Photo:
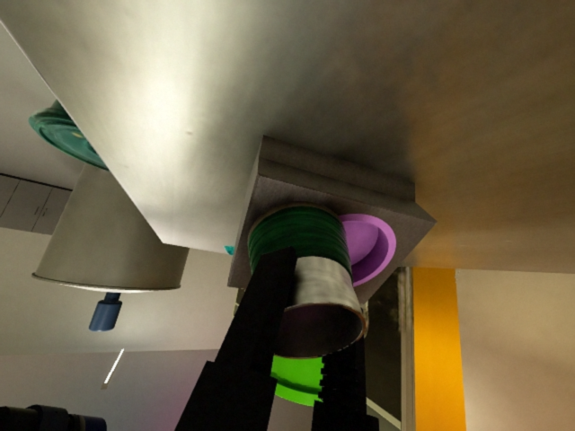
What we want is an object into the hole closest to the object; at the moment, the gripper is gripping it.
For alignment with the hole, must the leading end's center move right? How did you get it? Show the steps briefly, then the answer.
Leading end at (296,242), hole at (342,257)
Gap along the axis ≈ 0.5 mm
Pushed straight in, it lands at (296,241)
Its miss has a component of 39.2 px left
Scale that way ≈ 1.6 px/mm
Offset = 39.2 / 1.6 = 24.5 mm
So: yes
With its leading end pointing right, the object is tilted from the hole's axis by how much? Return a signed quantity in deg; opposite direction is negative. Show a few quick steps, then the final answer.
Leading end at (296,242)
50 mm back along its center line: (309,326)
If it were straight, that would be at (311,325)
The difference has a component of 2.1 px left
At about 2.48 px/mm, that's 2.1 / 2.48 = 0.8 mm
Its tail end leans asin(0.8 / 50) = 1° that way, so its leading end points right
So: 1
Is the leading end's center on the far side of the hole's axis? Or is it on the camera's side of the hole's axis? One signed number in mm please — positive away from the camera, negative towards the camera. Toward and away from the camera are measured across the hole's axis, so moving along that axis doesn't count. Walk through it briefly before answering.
Leading end at (296,242), hole at (342,257)
Gap along the axis ≈ 0.5 mm
Pushed straight in, it lands at (296,241)
Its miss has a component of 28.2 px towards the camera
Scale that way ≈ 1.13 px/mm
Offset = 28.2 / 1.13 = 25.0 mm
So: -25.0
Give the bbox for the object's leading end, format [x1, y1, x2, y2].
[247, 200, 344, 273]
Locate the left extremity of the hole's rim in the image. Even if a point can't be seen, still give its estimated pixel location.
(299,269)
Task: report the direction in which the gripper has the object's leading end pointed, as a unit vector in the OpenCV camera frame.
[-0.07, -0.57, 0.82]
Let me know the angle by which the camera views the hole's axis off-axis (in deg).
50
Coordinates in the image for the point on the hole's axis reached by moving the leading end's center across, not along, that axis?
(343,258)
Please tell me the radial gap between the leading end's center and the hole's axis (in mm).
35.0
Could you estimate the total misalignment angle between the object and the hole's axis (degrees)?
1
